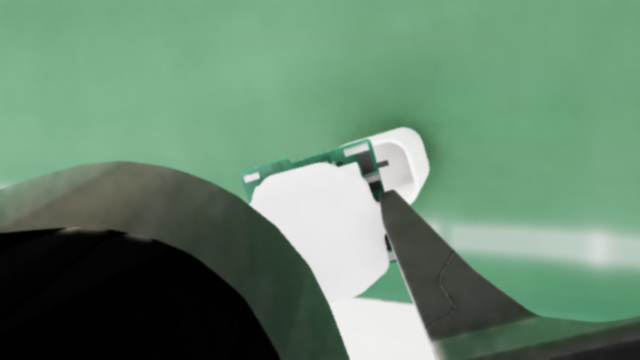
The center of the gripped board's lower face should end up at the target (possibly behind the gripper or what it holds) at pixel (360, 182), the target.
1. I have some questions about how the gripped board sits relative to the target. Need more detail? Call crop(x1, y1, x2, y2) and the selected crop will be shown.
crop(200, 10, 550, 360)
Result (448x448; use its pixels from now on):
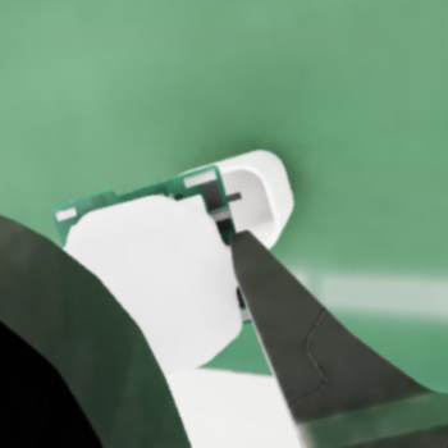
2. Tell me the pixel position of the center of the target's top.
(205, 220)
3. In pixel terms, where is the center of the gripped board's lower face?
(158, 269)
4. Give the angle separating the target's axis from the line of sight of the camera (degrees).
17
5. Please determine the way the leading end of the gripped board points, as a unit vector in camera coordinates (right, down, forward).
[0.07, -0.31, 0.95]
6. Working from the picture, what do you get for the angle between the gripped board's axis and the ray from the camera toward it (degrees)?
23
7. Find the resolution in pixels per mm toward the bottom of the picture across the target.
3.3
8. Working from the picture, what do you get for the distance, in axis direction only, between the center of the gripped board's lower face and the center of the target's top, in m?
0.061
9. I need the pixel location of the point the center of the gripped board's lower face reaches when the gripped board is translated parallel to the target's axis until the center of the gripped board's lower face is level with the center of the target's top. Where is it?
(216, 214)
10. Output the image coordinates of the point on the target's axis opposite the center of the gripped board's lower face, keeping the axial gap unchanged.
(143, 277)
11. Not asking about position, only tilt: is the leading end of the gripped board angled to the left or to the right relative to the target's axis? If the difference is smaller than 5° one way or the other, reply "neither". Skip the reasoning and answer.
left
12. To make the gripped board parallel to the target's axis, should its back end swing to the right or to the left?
left
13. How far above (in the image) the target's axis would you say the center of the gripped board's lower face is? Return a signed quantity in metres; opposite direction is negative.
0.002
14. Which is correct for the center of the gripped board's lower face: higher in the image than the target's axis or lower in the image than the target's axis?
higher
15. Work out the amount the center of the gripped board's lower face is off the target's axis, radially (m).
0.004
